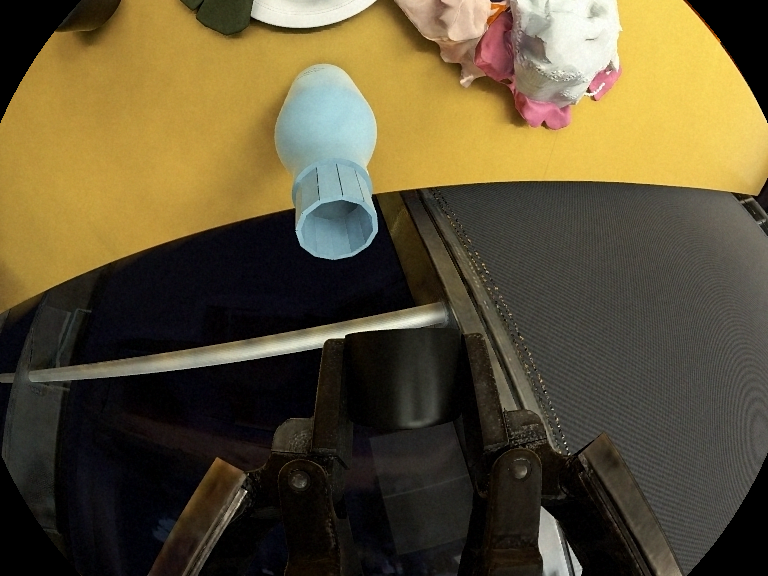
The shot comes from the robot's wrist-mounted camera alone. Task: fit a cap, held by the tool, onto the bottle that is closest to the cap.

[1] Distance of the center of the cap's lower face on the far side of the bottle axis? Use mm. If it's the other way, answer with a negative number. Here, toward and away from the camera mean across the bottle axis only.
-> 12.8
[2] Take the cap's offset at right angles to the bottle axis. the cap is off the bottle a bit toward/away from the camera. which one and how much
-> away, 12.8 mm
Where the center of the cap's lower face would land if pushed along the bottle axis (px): (376, 245)
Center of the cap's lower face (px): (402, 334)
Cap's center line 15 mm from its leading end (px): (404, 380)
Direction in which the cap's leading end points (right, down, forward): [-0.04, -0.97, 0.24]
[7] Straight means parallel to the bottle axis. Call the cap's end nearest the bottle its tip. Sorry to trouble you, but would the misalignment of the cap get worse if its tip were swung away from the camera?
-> No
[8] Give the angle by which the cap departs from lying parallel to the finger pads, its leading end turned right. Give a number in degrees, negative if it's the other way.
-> 0
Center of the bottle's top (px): (337, 230)
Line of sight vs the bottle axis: 40°
